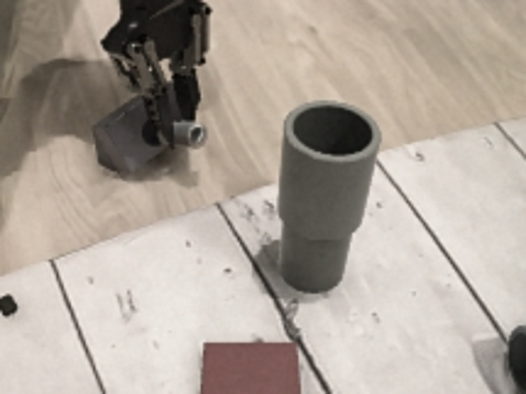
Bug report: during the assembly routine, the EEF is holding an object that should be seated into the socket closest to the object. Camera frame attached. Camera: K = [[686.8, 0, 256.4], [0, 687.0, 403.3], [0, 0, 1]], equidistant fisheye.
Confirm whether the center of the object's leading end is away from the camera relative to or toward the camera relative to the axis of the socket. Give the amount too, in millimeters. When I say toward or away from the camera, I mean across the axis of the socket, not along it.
Can't tell exactly from this view: probably between 1.0 mm away and 12.0 mm away. I'd look again from closer, or from another side.

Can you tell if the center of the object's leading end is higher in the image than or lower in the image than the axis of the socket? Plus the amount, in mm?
Unclear from this view: somewhere between 8.0 mm higher and 2.0 mm lower. I'd look again from closer, or from another side.

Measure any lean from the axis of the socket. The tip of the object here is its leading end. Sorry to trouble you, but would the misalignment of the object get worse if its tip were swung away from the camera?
No

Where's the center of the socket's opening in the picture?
(155, 132)

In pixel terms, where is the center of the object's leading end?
(166, 132)

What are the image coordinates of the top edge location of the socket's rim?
(157, 119)

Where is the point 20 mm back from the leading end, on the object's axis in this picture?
(181, 134)

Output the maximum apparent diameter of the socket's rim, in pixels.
26 px

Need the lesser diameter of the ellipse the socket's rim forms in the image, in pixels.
23 px

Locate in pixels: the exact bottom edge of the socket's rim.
(153, 144)

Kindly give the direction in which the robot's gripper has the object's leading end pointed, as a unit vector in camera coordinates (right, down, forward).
[-0.72, -0.34, 0.61]

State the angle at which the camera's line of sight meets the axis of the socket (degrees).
26.9°

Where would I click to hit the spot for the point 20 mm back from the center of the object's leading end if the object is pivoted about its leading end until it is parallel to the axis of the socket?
(177, 134)

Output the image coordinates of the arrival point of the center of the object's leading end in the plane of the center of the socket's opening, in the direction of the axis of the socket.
(158, 131)

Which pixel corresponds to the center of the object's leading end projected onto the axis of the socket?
(163, 133)
